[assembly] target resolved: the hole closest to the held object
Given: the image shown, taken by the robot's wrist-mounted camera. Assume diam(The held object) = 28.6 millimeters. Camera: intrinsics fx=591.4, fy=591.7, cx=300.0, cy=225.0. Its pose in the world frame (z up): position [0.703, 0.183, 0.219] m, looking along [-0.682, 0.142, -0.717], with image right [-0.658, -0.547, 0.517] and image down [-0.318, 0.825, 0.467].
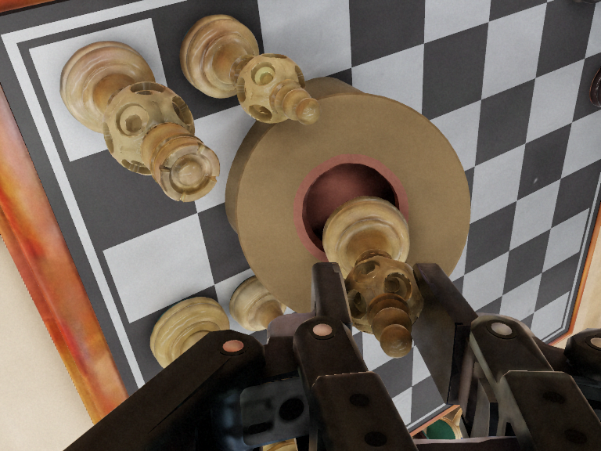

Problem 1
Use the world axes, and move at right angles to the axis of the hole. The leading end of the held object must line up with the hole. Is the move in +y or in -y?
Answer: -y
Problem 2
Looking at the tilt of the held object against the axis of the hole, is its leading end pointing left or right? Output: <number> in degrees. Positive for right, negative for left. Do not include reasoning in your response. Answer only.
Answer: -5
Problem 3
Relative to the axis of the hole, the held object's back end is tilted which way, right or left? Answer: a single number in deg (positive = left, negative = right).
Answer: -5
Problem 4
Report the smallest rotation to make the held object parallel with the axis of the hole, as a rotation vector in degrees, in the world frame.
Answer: [6, 12, -6]
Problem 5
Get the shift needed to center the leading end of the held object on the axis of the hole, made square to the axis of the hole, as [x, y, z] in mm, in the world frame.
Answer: [5.9, -3.6, -5.7]
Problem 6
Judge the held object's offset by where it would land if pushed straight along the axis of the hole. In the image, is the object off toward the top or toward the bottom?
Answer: Bottom
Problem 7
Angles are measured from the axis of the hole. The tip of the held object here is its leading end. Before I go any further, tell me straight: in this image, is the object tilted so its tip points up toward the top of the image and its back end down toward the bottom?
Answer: Yes
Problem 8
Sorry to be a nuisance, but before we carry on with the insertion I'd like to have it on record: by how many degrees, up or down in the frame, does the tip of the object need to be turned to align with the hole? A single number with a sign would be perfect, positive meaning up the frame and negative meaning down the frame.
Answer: -14°
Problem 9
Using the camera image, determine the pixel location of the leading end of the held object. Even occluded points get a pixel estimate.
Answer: [365, 236]
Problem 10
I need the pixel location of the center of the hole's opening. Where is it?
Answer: [350, 212]
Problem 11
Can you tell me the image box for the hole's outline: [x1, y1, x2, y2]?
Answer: [302, 163, 399, 260]
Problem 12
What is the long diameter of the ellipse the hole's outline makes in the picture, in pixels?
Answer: 98 px
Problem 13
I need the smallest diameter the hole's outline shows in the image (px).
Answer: 96 px
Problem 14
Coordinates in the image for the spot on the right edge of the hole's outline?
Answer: [400, 212]
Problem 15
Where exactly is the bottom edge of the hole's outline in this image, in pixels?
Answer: [350, 260]
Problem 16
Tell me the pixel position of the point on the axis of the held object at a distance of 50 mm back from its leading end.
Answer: [387, 308]
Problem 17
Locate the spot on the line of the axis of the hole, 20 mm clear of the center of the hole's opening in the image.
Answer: [350, 218]
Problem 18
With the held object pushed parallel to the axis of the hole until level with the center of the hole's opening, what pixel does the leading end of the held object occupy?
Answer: [365, 234]
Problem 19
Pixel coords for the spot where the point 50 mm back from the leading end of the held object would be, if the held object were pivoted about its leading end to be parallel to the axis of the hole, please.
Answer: [370, 262]
